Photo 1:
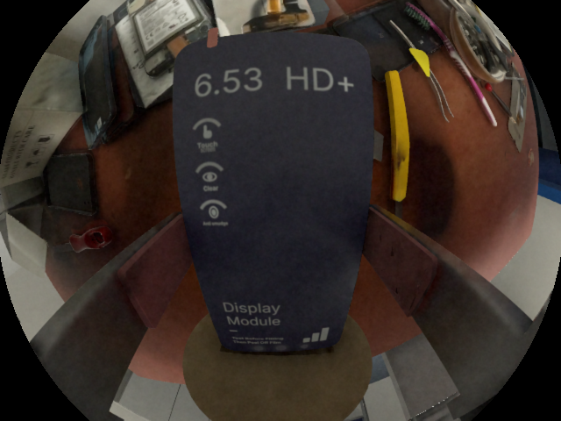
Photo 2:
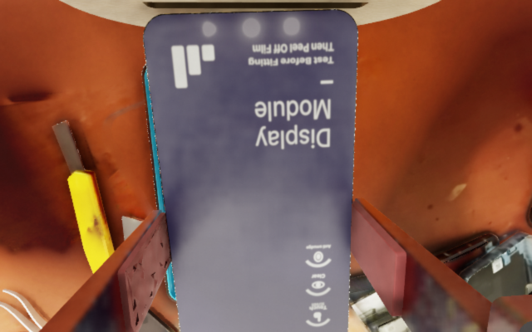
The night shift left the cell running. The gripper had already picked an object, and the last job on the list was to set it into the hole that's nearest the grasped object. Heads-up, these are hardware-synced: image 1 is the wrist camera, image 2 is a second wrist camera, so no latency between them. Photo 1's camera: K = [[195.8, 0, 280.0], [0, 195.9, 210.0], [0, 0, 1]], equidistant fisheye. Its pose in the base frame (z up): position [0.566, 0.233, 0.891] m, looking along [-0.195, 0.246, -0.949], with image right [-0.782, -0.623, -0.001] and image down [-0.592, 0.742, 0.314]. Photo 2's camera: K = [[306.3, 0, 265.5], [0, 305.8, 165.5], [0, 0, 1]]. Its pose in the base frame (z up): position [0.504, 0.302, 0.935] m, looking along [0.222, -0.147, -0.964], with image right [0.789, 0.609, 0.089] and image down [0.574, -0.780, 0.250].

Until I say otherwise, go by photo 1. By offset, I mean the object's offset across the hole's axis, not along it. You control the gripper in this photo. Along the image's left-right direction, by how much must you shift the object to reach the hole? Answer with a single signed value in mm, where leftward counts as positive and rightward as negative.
+2.4 mm
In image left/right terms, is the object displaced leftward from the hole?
No
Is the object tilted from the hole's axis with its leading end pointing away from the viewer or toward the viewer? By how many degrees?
0 degrees
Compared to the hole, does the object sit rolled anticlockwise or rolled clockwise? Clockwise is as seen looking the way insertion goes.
anticlockwise
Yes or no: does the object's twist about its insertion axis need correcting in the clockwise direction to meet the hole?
Yes
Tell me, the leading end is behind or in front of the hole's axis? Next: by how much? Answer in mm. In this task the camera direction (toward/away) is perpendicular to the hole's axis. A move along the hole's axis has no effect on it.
behind, 1.0 mm
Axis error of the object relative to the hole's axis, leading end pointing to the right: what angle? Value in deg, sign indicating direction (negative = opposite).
1
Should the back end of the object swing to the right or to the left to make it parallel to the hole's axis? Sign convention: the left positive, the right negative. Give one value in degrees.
-1
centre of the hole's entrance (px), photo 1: (276, 350)
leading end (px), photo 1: (280, 347)
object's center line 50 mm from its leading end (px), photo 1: (278, 295)
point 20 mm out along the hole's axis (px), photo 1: (276, 334)
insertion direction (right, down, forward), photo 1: [0.00, 0.95, 0.31]
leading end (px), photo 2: (251, 13)
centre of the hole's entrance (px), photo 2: (258, 5)
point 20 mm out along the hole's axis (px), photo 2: (259, 66)
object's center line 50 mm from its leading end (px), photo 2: (257, 153)
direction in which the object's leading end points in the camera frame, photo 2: [-0.04, -0.97, -0.25]
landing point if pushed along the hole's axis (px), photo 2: (251, 6)
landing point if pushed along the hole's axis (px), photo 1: (280, 349)
